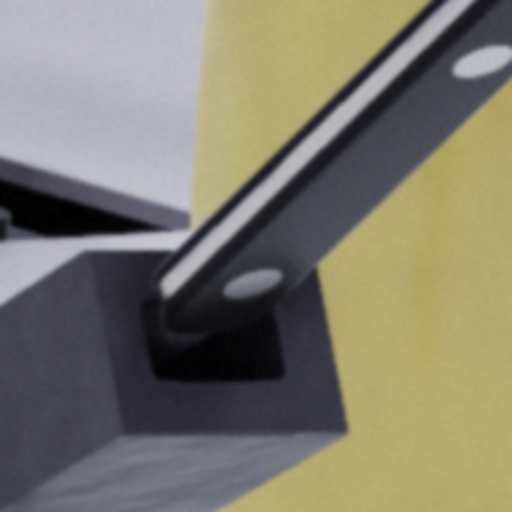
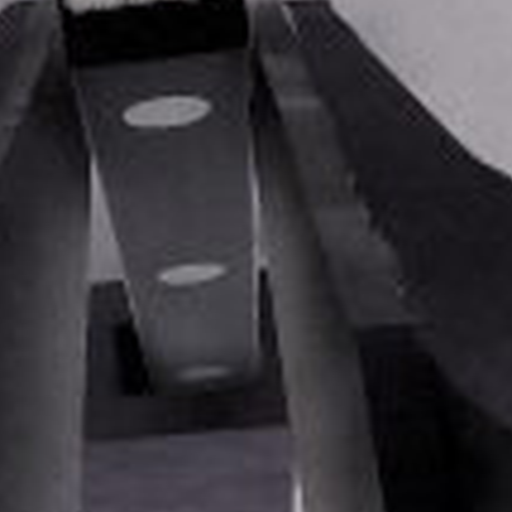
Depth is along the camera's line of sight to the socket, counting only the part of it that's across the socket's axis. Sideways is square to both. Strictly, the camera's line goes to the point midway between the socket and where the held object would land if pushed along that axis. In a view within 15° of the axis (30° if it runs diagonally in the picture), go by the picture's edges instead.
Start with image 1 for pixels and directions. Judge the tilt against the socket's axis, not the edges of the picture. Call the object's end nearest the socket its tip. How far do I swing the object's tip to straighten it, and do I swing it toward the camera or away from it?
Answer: 4°, away from the camera
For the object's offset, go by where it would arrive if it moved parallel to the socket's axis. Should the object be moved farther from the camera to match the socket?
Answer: Yes
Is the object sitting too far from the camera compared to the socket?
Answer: No
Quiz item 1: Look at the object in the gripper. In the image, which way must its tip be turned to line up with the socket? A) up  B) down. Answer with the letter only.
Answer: A
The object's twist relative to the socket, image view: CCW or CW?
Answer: CCW
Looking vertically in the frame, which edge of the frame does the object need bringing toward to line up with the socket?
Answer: The bottom edge
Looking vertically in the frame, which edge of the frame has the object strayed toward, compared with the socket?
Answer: The top edge
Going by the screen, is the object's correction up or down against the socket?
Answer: The correction is down on the screen.
